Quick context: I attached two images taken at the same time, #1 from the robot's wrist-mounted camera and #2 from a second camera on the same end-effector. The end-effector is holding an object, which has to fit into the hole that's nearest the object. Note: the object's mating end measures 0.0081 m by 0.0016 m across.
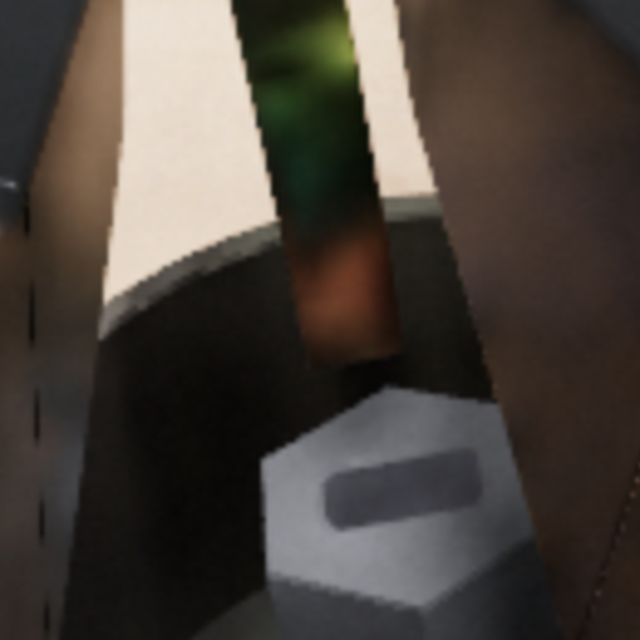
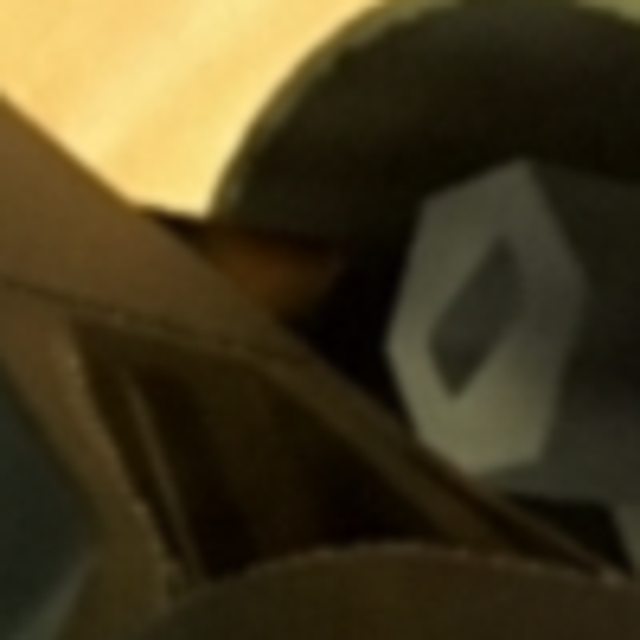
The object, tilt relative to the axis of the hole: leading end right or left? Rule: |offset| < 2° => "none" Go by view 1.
none

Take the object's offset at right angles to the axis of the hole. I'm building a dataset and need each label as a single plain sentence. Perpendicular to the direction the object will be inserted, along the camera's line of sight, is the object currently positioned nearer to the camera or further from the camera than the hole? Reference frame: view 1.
It is positioned further from the camera.

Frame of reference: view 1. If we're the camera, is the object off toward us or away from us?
away from us

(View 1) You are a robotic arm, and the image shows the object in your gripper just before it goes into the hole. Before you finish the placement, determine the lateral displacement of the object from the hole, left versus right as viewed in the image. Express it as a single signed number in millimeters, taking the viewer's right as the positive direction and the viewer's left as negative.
-1.7 mm

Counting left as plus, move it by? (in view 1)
-1.7 mm
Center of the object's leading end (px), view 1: x=357, y=360
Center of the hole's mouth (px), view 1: x=403, y=489
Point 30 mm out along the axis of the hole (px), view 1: x=350, y=210
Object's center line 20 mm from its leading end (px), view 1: x=319, y=163
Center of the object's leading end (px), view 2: x=328, y=285
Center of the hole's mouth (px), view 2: x=477, y=318
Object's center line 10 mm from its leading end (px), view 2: x=225, y=266
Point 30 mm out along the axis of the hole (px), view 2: x=165, y=260
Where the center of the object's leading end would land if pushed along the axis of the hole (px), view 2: x=457, y=309
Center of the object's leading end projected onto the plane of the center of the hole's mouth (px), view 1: x=379, y=473
